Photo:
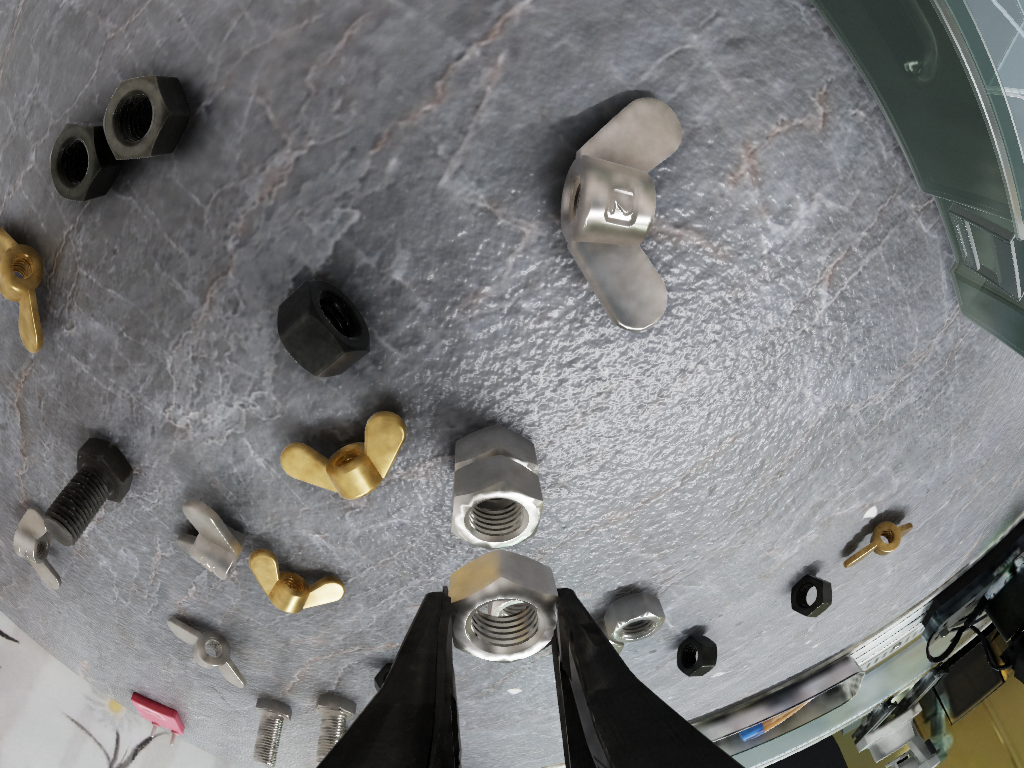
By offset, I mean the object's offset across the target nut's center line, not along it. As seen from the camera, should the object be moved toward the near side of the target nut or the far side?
near
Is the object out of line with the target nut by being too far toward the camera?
No
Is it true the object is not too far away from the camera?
No
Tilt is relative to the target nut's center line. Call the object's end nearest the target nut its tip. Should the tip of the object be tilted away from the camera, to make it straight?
No
